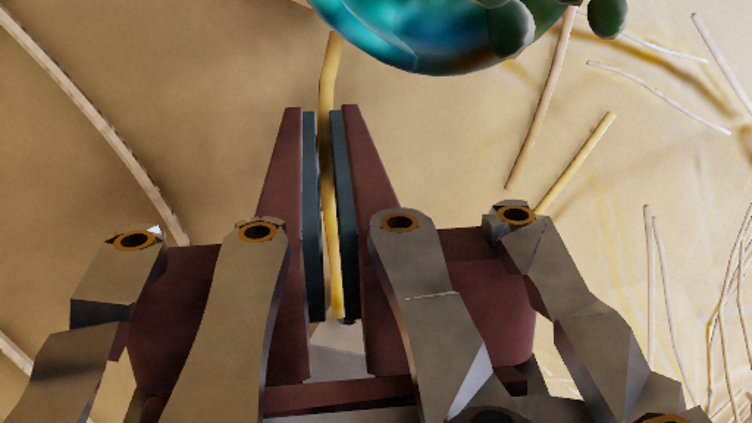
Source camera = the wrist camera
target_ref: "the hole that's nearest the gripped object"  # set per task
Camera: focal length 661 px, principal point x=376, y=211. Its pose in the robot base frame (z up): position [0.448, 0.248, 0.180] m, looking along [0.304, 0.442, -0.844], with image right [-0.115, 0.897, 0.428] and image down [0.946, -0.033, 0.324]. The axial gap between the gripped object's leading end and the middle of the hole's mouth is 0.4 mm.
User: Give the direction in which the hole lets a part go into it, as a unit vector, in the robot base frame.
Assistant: [1.00, 0.00, 0.00]
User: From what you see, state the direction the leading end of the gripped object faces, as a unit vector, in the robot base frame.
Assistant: [0.99, 0.12, 0.06]
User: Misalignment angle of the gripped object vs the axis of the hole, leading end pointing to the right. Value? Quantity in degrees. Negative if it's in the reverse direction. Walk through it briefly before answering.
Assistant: Leading end at x=338, y=316
50 mm back along its center line: x=330, y=140
If it were straight, that would be at x=357, y=142
The difference has a component of 26.7 px to the left
At about 3.89 px/mm, that's 26.7 / 3.89 = 6.9 mm
Its tail end leans asin(6.9 / 50) = 8° that way, so its leading end points to the right
Final answer: 8
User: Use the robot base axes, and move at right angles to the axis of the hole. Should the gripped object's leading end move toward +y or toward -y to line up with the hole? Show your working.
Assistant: Move to the right ≈ 2.5 mm, along [0.00, 0.90, 0.43]
Move further from the camera ≈ -1.4 mm, along [0.00, 0.43, -0.90]
y: 2.5 × 0.9 + -1.4 × 0.43 = 1.6 mm
Final answer: +y
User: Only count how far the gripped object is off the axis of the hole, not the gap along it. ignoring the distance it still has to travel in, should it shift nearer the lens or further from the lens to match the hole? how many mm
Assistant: nearer the lens, 1.4 mm
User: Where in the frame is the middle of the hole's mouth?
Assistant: x=346, y=320
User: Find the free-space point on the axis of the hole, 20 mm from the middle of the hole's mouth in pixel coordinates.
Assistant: x=354, y=254
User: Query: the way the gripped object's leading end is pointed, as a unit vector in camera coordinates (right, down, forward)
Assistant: [0.02, 0.95, 0.31]
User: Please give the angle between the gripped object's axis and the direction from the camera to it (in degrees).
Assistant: 63 deg
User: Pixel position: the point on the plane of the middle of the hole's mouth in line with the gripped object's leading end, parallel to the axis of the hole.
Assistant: x=338, y=317
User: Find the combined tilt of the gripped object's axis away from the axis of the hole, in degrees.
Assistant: 8 deg
